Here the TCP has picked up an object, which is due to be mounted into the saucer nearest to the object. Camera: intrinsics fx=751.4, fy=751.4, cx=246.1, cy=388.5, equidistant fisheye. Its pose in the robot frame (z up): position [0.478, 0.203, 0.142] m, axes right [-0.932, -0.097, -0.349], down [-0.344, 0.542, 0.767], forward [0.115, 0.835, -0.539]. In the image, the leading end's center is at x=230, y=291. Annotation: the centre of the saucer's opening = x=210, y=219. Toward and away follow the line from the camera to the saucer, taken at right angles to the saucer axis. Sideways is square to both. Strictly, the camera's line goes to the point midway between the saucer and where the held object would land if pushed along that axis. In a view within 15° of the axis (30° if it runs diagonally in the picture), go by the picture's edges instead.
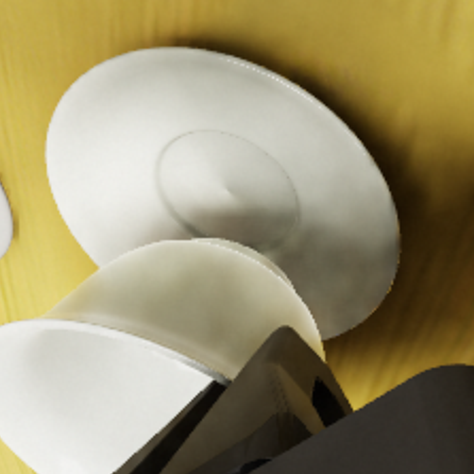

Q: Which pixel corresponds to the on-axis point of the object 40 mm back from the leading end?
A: x=167, y=418
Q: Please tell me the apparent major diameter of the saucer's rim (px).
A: 352 px
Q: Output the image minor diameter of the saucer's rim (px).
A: 243 px
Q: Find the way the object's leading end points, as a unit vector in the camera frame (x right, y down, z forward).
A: [0.34, -0.77, 0.54]
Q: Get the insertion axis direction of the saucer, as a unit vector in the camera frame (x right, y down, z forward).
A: [0.35, -0.77, 0.54]
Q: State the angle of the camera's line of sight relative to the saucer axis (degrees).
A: 47°
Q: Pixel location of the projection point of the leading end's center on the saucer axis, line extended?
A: x=200, y=234
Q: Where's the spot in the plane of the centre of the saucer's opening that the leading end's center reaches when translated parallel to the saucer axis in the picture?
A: x=238, y=276
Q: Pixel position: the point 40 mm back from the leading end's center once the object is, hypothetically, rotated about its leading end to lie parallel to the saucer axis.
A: x=165, y=417
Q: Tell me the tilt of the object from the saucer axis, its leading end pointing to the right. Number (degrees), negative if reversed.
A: -1
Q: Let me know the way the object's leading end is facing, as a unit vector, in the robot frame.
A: [0.01, 0.00, -1.00]
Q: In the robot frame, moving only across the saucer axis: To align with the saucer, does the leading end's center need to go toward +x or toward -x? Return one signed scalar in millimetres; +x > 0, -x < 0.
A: 9
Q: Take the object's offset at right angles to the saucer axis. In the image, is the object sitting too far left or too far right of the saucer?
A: Right
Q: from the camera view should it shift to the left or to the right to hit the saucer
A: to the left
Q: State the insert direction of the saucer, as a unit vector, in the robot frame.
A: [0.00, 0.00, -1.00]
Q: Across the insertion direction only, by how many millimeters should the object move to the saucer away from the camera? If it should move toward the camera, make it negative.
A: -14 mm
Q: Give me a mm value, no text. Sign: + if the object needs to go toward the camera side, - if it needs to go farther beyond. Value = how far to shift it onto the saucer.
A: 14
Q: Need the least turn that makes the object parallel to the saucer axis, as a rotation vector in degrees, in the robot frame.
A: [0, 1, 0]
